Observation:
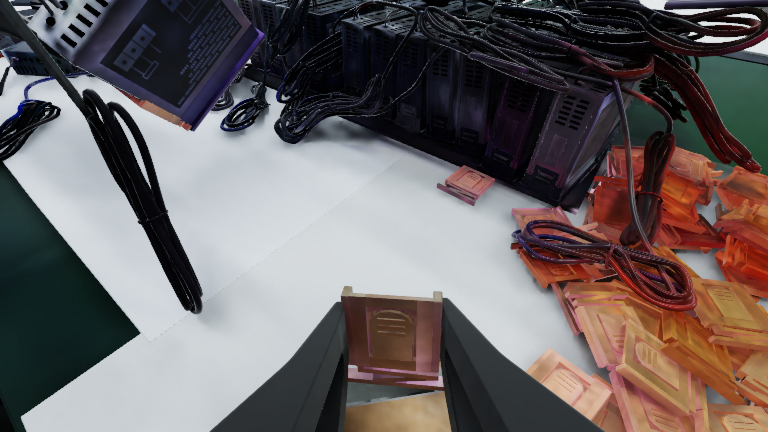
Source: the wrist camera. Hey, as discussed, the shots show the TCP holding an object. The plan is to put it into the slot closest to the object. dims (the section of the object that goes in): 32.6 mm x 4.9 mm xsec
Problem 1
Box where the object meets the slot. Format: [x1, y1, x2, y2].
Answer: [300, 172, 560, 432]
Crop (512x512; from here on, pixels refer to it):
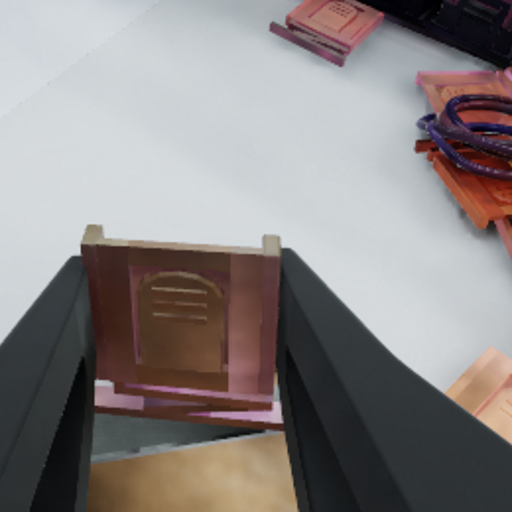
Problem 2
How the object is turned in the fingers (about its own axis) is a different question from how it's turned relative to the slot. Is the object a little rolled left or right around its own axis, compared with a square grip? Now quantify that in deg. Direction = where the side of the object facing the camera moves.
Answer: Left, 8 degrees
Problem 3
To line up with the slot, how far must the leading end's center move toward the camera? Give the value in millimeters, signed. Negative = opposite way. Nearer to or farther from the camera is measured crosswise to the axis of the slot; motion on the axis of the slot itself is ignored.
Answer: 0
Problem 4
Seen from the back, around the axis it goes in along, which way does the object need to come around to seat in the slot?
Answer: Counterclockwise
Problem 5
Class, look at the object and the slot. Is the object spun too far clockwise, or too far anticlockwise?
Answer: clockwise
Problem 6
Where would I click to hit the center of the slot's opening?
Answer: (168, 423)
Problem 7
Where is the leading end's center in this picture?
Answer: (184, 411)
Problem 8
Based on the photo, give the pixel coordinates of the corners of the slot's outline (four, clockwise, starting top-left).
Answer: (59, 417), (265, 386), (280, 430), (60, 465)
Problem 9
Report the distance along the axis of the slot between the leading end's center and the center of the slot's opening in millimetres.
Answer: 3 mm
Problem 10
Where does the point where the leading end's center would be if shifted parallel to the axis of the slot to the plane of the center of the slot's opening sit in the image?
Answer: (185, 424)
